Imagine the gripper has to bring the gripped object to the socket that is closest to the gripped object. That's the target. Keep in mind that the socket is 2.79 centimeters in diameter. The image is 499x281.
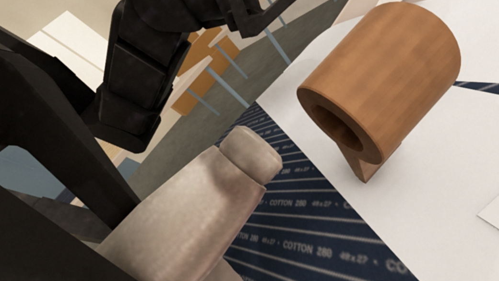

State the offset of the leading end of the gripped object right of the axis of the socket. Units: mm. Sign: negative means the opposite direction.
-17.0
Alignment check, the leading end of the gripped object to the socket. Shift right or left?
right
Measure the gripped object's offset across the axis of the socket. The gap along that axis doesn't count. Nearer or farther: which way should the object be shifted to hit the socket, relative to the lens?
Farther
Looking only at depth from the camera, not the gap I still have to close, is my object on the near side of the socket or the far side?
It's on the near side.
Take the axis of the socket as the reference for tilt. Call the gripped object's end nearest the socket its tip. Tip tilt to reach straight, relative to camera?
10° toward the camera.
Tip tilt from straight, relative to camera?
10° away from the camera.
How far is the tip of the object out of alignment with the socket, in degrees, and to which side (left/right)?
2 degrees, left
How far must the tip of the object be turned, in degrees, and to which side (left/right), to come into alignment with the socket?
2 degrees, right
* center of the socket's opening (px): (335, 128)
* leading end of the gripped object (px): (263, 143)
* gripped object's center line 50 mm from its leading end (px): (158, 258)
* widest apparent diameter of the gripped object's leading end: 58 px
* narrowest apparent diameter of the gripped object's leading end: 6 px
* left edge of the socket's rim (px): (310, 105)
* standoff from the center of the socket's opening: 24.1 mm
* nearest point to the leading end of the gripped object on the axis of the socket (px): (296, 172)
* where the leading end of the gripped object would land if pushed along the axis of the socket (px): (306, 96)
